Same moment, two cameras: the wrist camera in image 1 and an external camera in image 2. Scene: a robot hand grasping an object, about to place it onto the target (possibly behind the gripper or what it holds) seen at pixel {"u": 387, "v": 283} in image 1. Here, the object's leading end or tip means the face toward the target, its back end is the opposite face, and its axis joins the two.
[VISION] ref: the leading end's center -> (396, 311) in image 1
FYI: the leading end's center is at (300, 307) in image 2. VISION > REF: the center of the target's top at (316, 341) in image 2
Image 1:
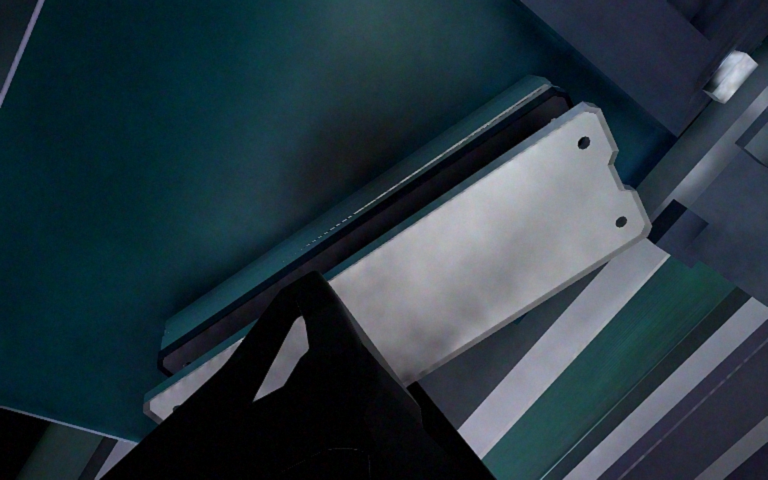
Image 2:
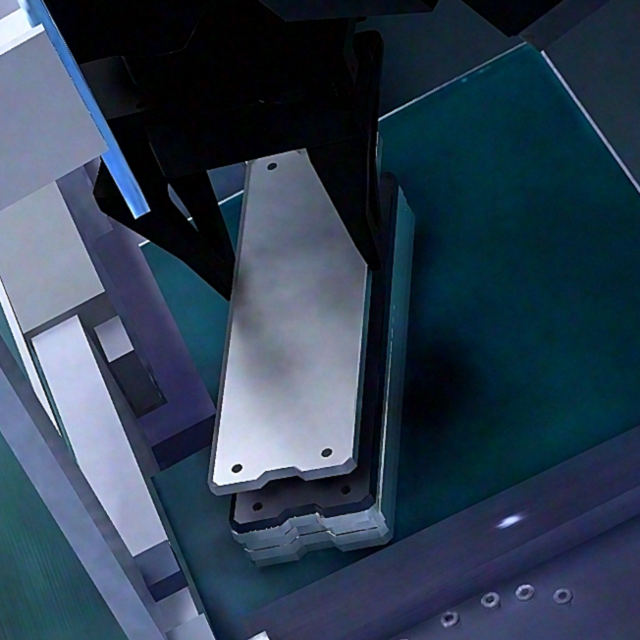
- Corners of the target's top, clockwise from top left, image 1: (150, 362), (564, 83), (620, 205), (248, 439)
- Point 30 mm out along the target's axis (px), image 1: (404, 336)
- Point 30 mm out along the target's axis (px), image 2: (286, 283)
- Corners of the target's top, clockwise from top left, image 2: (266, 201), (396, 171), (372, 501), (227, 529)
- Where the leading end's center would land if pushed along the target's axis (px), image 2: (318, 341)
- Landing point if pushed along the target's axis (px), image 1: (386, 281)

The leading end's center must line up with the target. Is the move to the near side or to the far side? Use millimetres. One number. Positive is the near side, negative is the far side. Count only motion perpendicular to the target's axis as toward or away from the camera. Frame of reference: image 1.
-0.8

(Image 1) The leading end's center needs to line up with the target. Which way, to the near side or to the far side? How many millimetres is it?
Far side, 0.8 mm

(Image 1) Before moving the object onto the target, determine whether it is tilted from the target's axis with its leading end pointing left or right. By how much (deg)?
Left, 1 degree

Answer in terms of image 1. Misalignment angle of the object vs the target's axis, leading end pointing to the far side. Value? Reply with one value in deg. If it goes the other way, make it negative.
+2

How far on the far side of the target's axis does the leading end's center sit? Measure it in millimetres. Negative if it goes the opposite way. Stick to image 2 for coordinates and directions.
-0.5
